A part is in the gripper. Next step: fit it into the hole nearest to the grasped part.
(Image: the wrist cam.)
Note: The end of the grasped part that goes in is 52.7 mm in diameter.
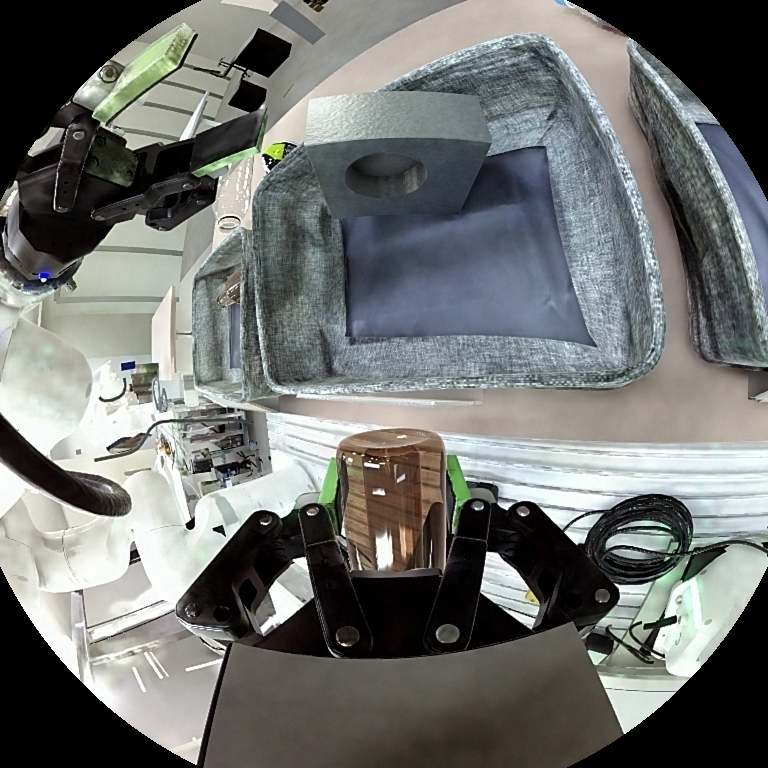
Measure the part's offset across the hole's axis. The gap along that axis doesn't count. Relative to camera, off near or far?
Near

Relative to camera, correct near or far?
Far

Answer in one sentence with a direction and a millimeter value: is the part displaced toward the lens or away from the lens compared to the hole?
It is displaced 30.3 mm toward the lens.

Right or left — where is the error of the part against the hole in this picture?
Left

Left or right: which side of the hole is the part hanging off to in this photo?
left
